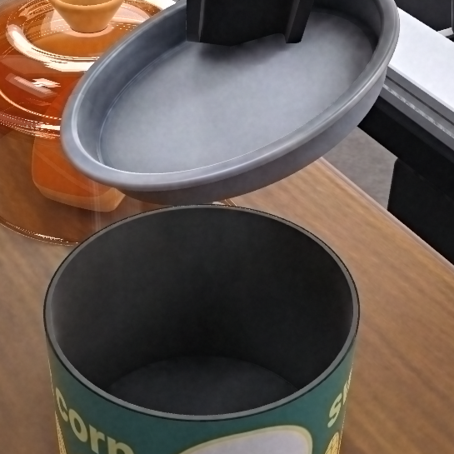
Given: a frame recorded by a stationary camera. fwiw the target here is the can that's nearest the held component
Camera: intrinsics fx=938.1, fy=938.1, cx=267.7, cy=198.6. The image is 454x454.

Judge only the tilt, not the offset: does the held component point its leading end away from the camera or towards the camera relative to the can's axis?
away

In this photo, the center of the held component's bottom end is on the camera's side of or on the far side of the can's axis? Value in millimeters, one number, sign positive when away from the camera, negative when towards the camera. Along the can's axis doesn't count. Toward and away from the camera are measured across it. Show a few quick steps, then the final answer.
Leading end at (238, 99), can at (203, 299)
Gap along the axis ≈ 40.8 mm
Pushed straight in, it lands at (232, 260)
Its miss has a component of 38.8 px away from the camera
Scale that way ≈ 3.16 px/mm
Offset = 38.8 / 3.16 = 12.3 mm
So: 12.3

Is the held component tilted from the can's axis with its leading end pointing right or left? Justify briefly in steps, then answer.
Leading end at (238, 99)
10 mm back along its center line: (219, 56)
If it were straight, that would be at (240, 52)
The difference has a component of 20.8 px left
At about 5.41 px/mm, that's 20.8 / 5.41 = 3.8 mm
Its top leans asin(3.8 / 10) = 22° that way, so its leading end points right
So: right

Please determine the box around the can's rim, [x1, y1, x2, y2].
[50, 208, 352, 416]

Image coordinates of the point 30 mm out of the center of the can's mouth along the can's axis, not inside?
(205, 181)

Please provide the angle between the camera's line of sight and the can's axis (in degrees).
47

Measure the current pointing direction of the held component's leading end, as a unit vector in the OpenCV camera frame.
[0.33, 0.72, 0.60]

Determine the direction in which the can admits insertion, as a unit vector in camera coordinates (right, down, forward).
[-0.05, 0.80, 0.60]

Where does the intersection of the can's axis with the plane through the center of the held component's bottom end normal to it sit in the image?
(206, 133)

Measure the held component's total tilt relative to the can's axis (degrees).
23
